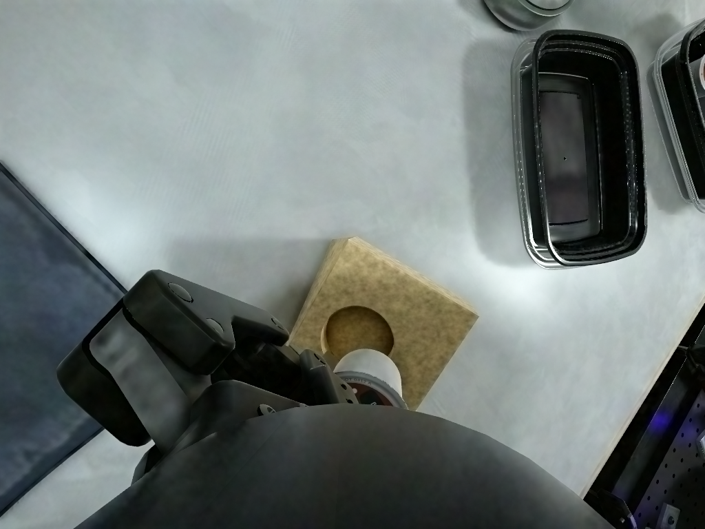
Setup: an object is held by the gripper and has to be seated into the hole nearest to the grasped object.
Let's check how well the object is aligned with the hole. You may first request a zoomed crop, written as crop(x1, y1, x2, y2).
crop(260, 240, 490, 470)
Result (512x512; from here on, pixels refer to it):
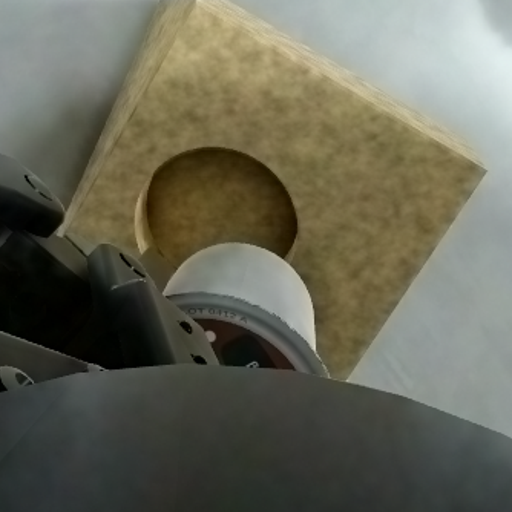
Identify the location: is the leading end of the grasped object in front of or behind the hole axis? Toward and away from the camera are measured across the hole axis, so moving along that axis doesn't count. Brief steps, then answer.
Leading end at [238, 312], hole at [214, 227]
Gap along the axis ≈ 19.1 mm
Pushed straight in, it lands at [246, 281]
Its miss has a component of 40.0 px away from the viewer
Scale that way ≈ 3.49 px/mm
Offset = 40.0 / 3.49 = 11.5 mm
Answer: Behind
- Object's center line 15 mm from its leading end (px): [230, 342]
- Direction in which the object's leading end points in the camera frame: [0.17, -0.14, 0.97]
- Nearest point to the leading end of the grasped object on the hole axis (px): [203, 253]
